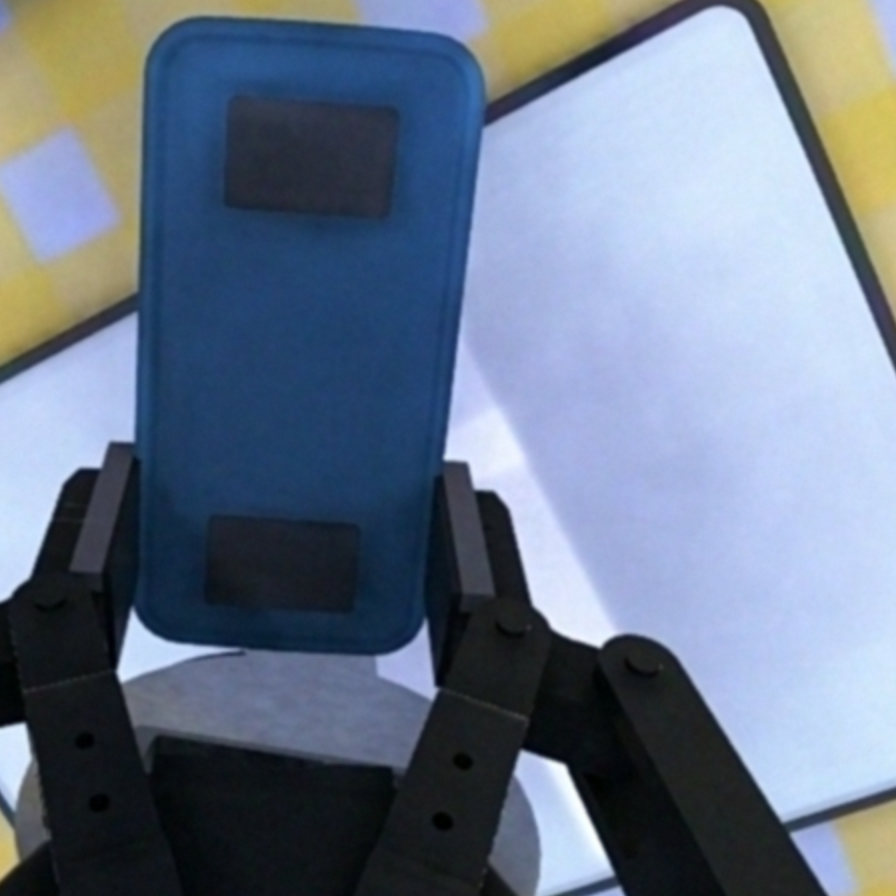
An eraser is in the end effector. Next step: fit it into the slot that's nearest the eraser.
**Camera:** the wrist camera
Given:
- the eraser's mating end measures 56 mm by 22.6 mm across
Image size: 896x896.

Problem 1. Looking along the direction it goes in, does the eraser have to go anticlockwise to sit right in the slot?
No
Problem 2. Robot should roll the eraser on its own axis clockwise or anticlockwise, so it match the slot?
clockwise
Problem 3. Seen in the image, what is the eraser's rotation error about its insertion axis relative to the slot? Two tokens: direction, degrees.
anticlockwise 7.7
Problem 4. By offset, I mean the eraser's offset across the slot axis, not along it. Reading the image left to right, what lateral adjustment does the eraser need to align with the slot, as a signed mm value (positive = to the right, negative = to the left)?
+3.9 mm
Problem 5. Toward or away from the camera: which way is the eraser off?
Away from the camera
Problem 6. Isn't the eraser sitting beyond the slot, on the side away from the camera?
Yes
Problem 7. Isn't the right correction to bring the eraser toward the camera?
Yes
